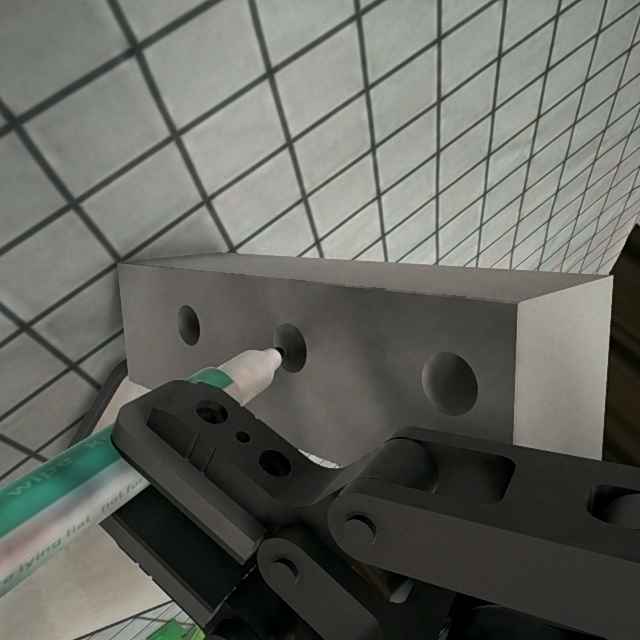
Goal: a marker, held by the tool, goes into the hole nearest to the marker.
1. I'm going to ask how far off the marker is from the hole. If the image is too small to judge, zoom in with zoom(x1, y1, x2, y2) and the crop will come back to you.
zoom(130, 240, 310, 420)
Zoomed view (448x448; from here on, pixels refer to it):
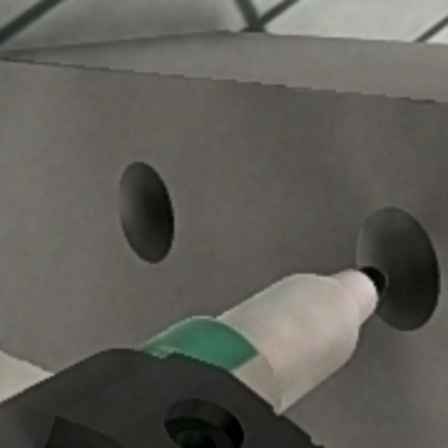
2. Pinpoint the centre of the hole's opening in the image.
[396, 269]
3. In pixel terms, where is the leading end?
[383, 274]
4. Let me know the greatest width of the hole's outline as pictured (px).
126
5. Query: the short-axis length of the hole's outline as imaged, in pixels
81
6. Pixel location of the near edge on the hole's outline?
[437, 258]
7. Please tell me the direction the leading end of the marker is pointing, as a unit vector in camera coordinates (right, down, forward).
[0.44, -0.29, 0.85]
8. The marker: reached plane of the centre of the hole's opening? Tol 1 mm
Yes
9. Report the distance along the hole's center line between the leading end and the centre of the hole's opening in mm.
0.4 mm
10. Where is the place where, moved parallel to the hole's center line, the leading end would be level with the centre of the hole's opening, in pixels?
[385, 274]
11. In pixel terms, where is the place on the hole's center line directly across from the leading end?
[394, 269]
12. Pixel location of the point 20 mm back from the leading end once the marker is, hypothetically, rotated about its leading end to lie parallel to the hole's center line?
[251, 308]
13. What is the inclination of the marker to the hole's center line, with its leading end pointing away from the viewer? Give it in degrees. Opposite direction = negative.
17
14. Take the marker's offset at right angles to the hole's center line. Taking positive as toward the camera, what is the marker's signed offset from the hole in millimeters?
-2.3 mm
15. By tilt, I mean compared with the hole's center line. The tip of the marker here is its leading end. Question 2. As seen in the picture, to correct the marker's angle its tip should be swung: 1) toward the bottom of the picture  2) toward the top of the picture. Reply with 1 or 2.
1
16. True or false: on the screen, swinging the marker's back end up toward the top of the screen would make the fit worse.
False
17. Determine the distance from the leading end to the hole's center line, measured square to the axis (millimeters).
2.3
